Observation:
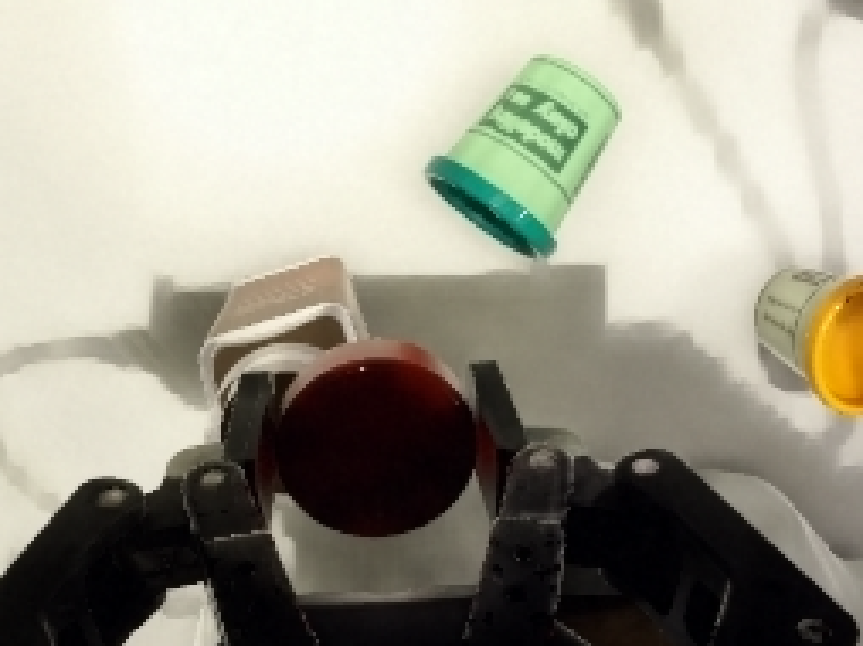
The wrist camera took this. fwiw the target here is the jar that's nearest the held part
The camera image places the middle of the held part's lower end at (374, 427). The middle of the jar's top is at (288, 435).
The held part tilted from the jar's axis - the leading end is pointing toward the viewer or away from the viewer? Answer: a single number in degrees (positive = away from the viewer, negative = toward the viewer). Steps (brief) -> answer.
If it were straight, the held part would be seen about 22° from end-on
It's seen about 23° from end-on
Its rear end leans 23 - 22 = 1° away from the viewer, so its leading end points toward the viewer
Answer: -1

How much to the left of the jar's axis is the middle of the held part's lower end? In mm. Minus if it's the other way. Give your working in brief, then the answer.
Leading end at (374, 427), jar at (288, 435)
Gap along the axis ≈ 4.3 mm
Pushed straight on, it lands at (373, 420)
Its miss has a component of 85.7 px to the right
Scale that way ≈ 4.23 px/mm
Offset = 85.7 / 4.23 = 20.3 mm
Answer: -20.3

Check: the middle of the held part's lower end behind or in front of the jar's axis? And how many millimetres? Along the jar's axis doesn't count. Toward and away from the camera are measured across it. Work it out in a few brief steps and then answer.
Leading end at (374, 427), jar at (288, 435)
Gap along the axis ≈ 4.3 mm
Pushed straight on, it lands at (373, 420)
Its miss has a component of 16.0 px toward the viewer
Scale that way ≈ 3.85 px/mm
Offset = 16.0 / 3.85 = 4.2 mm
Answer: in front, 4.2 mm

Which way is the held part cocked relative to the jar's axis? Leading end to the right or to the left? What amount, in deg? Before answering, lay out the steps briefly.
Leading end at (374, 427)
10 mm back along its center line: (376, 445)
If it were straight, that would be at (377, 444)
The difference has a component of 0.7 px to the left
At about 4.55 px/mm, that's 0.7 / 4.55 = 0.2 mm
Its rear end leans asin(0.2 / 10) = 1° that way, so its leading end points to the right
Answer: right, 1°

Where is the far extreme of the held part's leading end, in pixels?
(372, 510)

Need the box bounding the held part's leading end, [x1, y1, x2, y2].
[278, 337, 469, 509]

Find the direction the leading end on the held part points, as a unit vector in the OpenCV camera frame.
[-0.02, -0.10, 1.00]

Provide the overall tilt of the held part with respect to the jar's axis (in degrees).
1°
